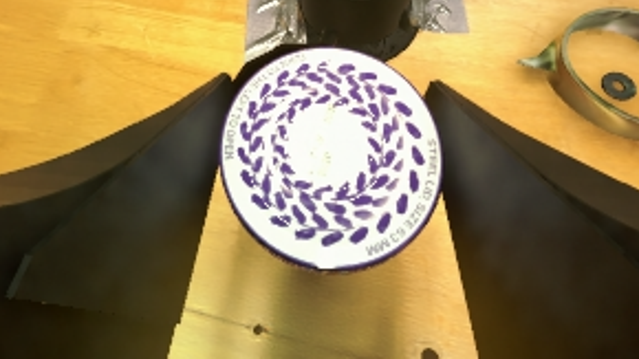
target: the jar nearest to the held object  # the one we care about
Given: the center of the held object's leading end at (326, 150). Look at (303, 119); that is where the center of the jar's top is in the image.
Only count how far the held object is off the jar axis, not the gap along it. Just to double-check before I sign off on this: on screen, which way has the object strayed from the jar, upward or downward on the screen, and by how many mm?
Downward, 12.1 mm

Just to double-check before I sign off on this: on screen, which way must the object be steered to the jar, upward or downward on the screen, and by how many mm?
Upward, 12.1 mm

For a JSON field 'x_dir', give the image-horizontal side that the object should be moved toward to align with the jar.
left

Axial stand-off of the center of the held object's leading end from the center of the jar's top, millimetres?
Hard to tell at this size: about 0 to 10 mm. A closer look would settle it.

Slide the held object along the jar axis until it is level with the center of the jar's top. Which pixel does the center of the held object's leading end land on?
(326, 154)

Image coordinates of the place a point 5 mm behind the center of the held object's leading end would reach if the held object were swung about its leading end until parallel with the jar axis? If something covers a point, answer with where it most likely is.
(327, 146)
